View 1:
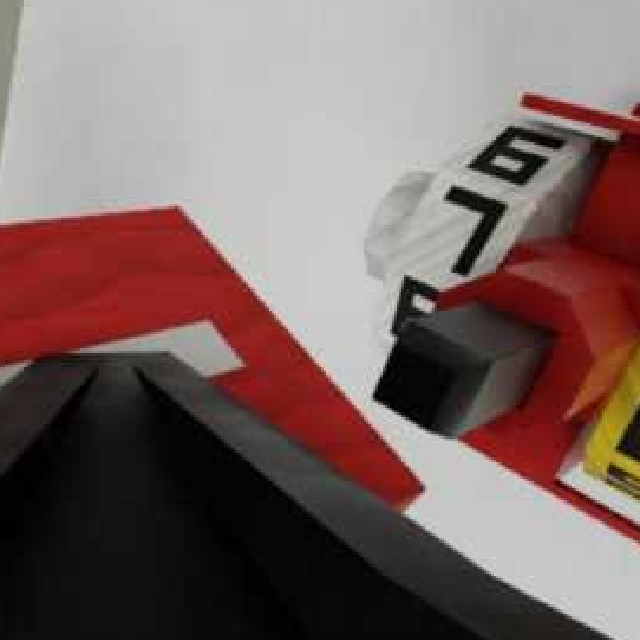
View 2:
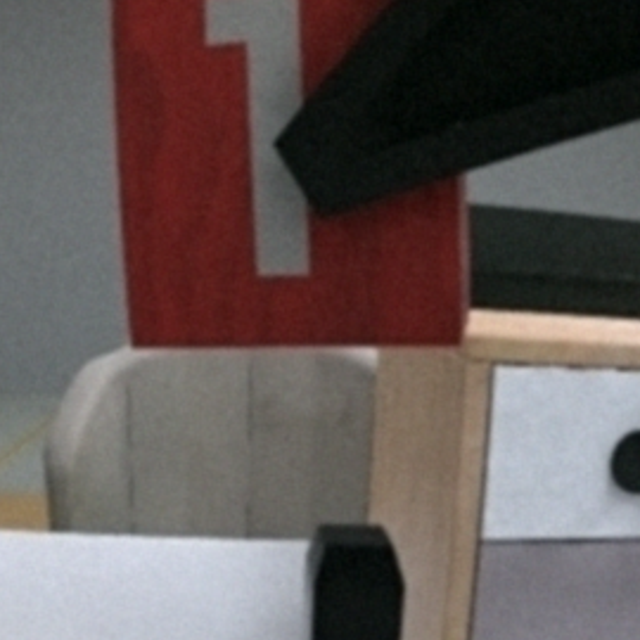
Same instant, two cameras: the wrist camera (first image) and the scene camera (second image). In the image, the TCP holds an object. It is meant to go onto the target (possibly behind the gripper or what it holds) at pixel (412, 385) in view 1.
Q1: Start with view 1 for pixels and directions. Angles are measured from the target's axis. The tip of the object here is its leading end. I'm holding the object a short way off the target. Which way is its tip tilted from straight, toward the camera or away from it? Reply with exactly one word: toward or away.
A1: toward
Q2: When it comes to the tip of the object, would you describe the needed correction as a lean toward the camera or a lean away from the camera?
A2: Away
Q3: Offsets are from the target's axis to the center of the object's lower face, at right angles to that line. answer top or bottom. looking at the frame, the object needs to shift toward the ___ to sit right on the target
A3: bottom
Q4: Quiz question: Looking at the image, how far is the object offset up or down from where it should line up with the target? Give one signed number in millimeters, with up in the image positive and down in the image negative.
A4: +6.1 mm
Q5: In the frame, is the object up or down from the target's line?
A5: It's up from the line in the frame.
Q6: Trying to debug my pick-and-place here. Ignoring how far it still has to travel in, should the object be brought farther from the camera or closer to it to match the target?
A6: Closer
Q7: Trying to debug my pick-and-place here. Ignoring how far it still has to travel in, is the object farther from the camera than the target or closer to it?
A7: Farther
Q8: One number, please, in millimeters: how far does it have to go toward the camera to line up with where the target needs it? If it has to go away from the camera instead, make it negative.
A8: +4.0 mm
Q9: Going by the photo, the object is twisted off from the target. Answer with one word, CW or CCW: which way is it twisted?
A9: CW
